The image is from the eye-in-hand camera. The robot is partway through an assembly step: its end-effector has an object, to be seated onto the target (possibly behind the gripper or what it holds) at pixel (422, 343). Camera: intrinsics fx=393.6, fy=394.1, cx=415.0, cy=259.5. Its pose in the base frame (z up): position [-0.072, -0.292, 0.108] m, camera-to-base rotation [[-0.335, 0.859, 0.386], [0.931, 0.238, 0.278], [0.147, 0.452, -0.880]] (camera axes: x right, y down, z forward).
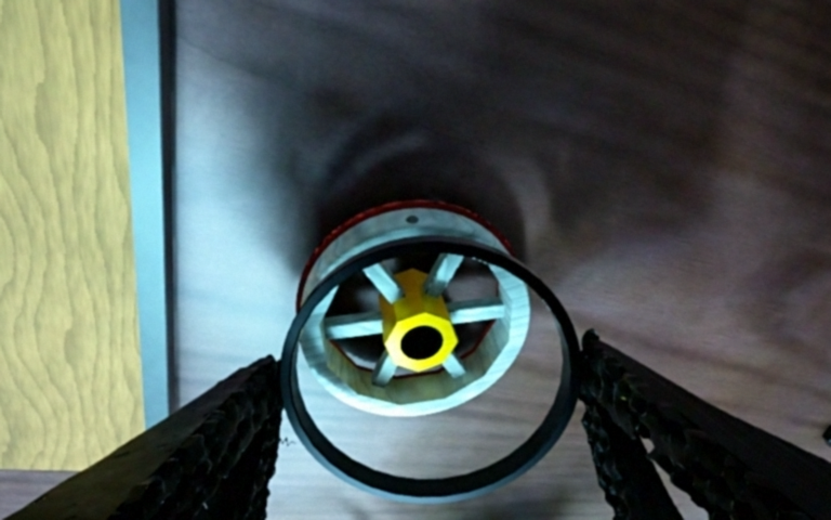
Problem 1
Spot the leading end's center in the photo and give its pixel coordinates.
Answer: (430, 373)
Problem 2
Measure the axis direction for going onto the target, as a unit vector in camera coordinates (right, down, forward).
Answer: [-0.15, -0.45, 0.88]
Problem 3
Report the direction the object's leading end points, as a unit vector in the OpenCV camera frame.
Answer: [-0.02, -0.30, 0.95]
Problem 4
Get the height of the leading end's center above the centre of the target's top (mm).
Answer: 9.2
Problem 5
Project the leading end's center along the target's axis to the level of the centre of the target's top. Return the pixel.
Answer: (424, 349)
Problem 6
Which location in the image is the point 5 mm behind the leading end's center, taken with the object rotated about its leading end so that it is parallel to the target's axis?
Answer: (433, 388)
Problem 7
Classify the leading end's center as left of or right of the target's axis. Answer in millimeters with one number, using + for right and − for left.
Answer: 0.1
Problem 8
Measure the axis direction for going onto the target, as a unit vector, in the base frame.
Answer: [0.00, 0.00, -1.00]
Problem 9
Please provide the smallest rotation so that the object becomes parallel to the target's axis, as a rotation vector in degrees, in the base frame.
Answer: [-10, 7, 0]
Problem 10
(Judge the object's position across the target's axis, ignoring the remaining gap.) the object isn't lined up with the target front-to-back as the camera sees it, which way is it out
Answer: back, away from the camera
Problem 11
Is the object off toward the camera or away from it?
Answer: away
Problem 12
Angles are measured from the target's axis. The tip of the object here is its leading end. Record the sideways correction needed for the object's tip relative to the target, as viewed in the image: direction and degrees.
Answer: Left, 5°
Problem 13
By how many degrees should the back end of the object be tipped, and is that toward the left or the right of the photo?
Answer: 5°, toward the right.
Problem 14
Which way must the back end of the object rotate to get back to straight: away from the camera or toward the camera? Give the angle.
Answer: Away from the camera, 11°
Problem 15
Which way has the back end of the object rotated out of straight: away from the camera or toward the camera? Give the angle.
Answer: Toward the camera, 11°
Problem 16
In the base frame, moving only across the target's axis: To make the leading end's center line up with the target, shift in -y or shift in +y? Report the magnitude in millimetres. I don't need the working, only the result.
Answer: 1.3 mm -y
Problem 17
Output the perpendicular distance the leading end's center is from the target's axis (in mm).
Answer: 2.2
